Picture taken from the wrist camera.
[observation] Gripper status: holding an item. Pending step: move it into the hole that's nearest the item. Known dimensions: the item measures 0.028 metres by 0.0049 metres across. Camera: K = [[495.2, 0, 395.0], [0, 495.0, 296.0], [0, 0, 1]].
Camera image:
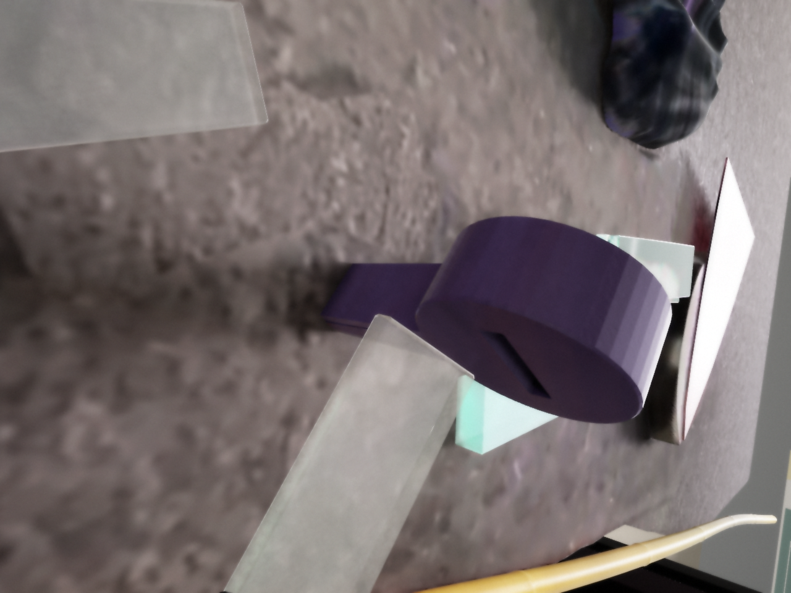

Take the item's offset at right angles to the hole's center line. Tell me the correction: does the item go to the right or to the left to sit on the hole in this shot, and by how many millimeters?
To the right, 18.9 millimeters

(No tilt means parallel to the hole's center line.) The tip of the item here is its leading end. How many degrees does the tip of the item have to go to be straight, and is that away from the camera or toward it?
8.8°, away from the camera

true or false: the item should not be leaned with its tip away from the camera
false

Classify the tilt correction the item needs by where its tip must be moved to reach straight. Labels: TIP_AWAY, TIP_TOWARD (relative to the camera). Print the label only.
TIP_AWAY

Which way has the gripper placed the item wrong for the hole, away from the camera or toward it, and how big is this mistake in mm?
Toward the camera, 8.7 mm.

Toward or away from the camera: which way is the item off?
Toward the camera
